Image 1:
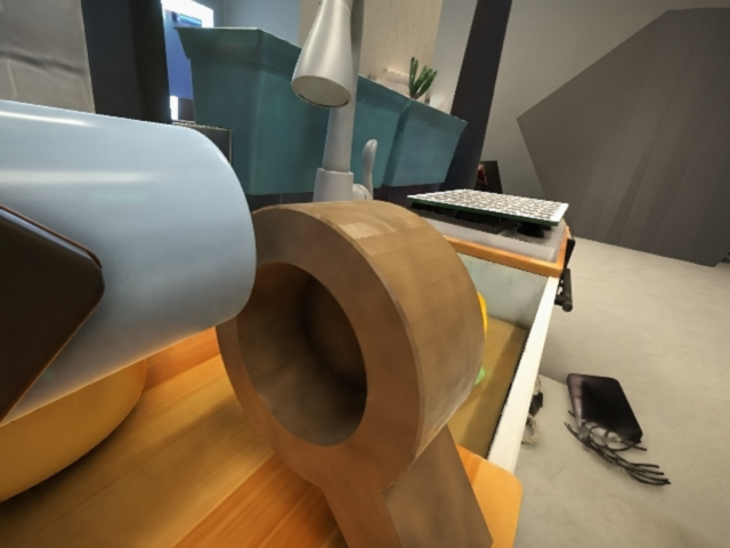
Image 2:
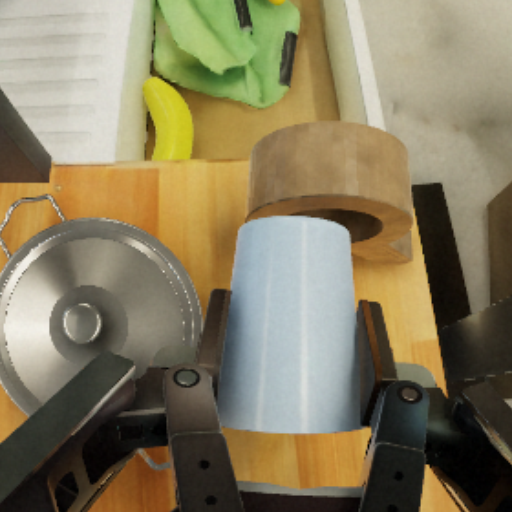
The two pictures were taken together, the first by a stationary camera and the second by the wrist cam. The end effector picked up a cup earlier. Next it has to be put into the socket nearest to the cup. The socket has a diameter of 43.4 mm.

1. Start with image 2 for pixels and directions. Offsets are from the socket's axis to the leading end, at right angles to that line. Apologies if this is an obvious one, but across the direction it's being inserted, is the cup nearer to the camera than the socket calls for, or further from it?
nearer
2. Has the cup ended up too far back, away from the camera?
No
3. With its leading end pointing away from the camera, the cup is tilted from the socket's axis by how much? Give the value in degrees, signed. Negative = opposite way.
-3
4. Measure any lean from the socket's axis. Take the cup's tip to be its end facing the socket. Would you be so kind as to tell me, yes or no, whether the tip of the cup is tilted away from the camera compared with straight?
No
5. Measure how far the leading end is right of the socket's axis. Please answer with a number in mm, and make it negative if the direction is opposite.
-13.1
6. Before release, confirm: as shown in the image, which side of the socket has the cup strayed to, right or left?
Left
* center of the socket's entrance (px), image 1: (291, 355)
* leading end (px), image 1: (202, 229)
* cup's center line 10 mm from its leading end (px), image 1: (148, 237)
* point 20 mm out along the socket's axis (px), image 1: (207, 396)
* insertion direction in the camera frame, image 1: [0.61, -0.20, 0.77]
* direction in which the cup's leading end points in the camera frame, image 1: [0.61, -0.24, 0.75]
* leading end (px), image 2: (293, 231)
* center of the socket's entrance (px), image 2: (329, 228)
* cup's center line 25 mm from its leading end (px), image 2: (291, 303)
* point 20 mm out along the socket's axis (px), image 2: (329, 276)
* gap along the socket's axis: 11.4 mm
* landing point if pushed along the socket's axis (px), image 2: (294, 201)
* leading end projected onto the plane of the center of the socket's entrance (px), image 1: (250, 224)
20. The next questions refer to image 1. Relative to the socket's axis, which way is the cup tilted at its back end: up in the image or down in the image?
down
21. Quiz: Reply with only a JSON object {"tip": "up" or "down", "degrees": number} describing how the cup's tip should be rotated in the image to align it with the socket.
{"tip": "down", "degrees": 2}
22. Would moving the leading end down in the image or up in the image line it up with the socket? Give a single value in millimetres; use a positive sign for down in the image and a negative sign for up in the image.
31.3
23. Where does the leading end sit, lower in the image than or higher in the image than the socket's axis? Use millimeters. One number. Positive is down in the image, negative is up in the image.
-31.3
